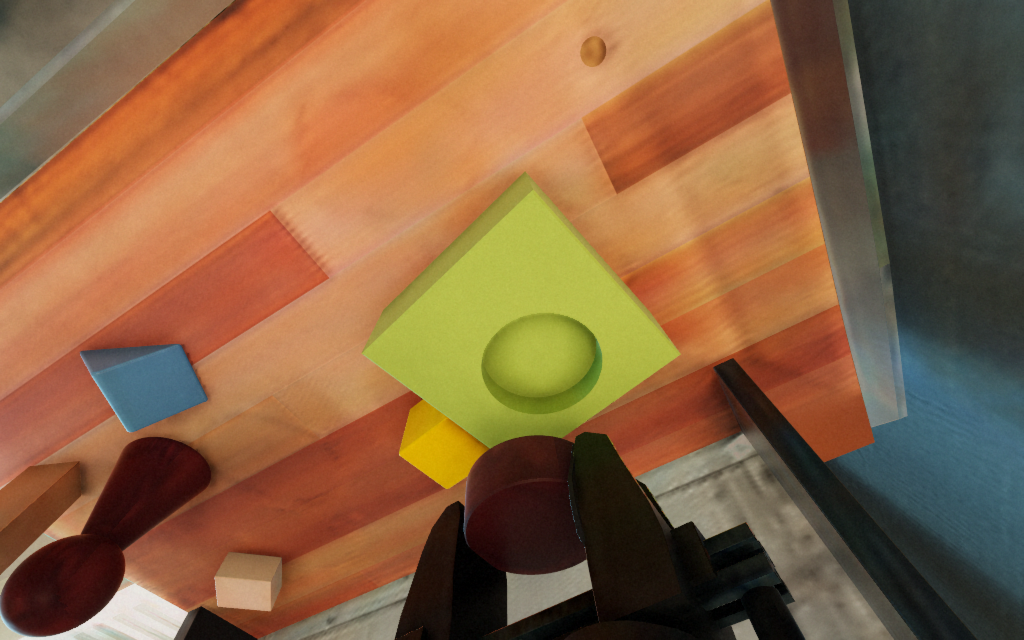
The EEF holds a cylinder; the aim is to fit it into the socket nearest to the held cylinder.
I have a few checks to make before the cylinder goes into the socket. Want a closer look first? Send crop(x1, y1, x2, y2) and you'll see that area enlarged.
crop(360, 210, 750, 600)
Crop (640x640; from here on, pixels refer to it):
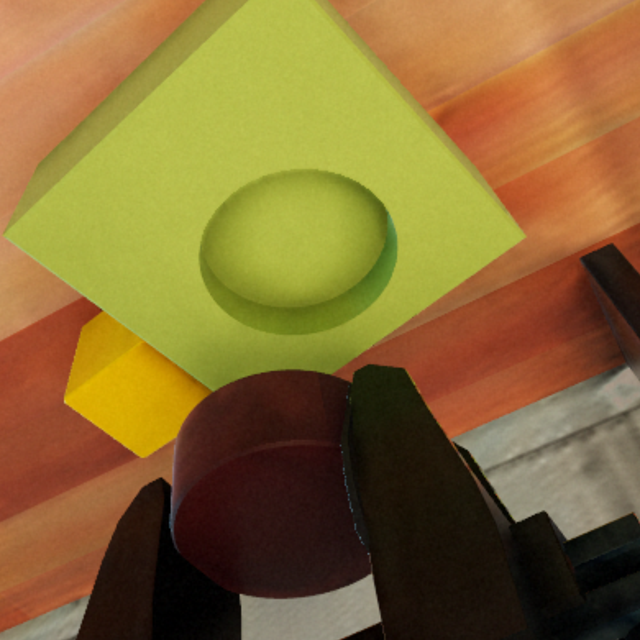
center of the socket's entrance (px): (298, 257)
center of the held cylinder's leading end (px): (283, 448)
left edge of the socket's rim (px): (200, 271)
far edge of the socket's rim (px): (308, 334)
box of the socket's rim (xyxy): [199, 169, 397, 335]
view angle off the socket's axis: 35°

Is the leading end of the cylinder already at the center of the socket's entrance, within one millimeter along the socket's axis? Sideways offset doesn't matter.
no
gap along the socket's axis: 30.2 mm
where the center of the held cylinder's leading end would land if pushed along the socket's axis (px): (272, 340)

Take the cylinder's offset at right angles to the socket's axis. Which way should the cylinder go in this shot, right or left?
It should go right.

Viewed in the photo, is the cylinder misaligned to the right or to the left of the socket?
Left

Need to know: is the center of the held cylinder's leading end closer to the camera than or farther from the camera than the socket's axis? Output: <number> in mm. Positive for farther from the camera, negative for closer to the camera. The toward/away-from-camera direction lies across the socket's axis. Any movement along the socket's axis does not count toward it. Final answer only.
21.3

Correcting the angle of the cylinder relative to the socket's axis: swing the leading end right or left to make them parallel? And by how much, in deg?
0°
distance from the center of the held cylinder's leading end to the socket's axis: 22.9 mm
